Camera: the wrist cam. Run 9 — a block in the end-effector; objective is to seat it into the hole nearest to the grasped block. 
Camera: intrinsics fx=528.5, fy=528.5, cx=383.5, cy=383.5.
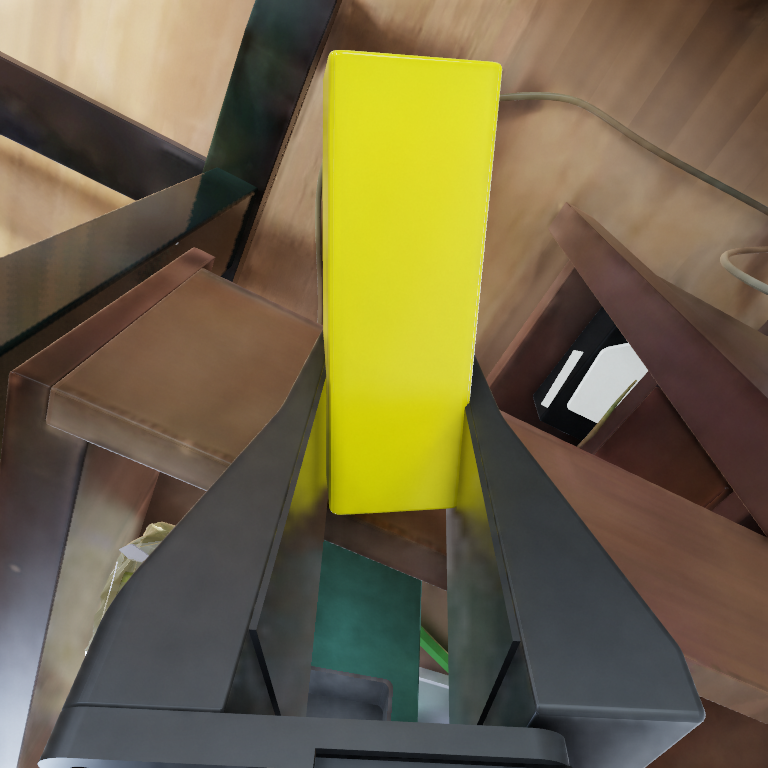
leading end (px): (386, 478)
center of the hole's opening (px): (340, 722)
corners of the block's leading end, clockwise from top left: (323, 451), (431, 447), (461, 510), (329, 517)
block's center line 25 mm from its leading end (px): (391, 376)
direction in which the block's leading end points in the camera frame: [-0.04, 0.93, 0.37]
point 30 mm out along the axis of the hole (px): (350, 666)
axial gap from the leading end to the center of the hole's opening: 93.8 mm
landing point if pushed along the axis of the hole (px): (344, 700)
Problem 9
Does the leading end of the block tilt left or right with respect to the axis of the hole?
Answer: right
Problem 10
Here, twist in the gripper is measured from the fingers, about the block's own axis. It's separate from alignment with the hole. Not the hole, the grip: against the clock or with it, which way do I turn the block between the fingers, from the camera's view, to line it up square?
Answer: with
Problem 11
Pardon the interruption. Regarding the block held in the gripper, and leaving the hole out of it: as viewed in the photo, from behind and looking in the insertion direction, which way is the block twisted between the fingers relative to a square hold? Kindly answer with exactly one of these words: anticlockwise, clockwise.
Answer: anticlockwise
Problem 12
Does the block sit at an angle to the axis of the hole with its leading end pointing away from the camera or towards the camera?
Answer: towards
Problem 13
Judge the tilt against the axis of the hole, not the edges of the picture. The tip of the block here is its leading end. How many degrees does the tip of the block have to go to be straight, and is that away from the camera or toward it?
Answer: 8.8°, away from the camera
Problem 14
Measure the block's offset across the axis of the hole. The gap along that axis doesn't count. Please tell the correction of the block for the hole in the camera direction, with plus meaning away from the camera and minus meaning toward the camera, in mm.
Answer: -6.7 mm
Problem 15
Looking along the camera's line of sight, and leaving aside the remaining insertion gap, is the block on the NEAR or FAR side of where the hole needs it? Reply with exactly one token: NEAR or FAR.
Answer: FAR
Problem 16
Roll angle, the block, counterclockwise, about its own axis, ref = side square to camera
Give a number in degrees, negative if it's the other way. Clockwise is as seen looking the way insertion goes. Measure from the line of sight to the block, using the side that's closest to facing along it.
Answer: 10.3
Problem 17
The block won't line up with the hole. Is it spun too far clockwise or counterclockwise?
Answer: It's spun 12.7° too far counterclockwise.
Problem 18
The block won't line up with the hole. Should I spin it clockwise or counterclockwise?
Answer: Spin it 12.7° clockwise.
